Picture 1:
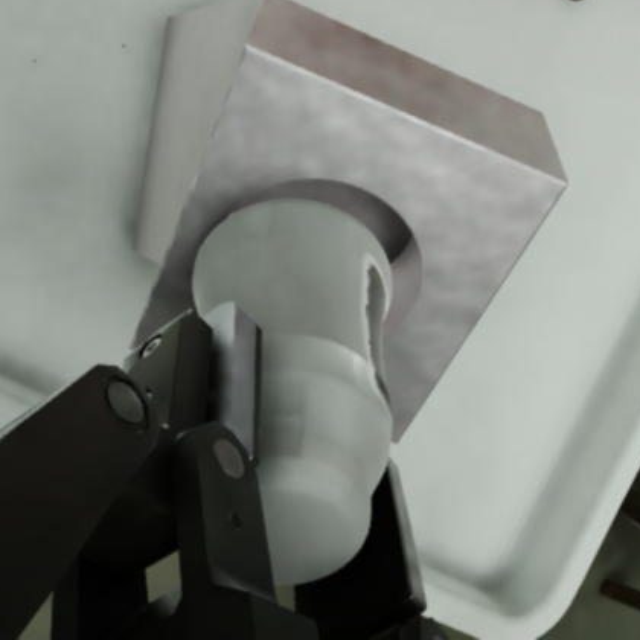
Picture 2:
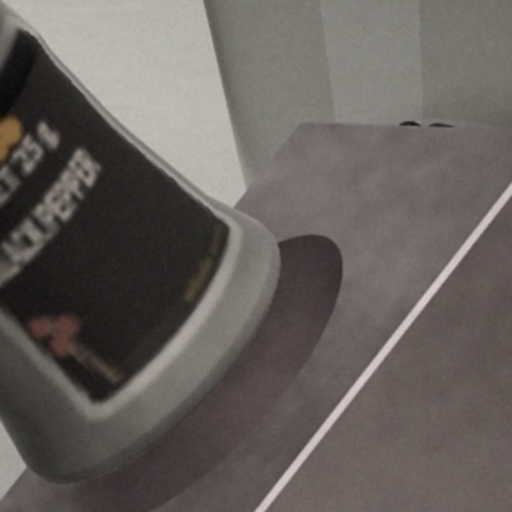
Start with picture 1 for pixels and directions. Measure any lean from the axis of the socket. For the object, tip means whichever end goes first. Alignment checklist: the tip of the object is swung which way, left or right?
left
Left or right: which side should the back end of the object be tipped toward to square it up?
Left
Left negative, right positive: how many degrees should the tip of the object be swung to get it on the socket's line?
3.7°
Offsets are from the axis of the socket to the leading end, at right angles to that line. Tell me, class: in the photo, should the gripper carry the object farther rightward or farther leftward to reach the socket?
It should carry it farther rightward.
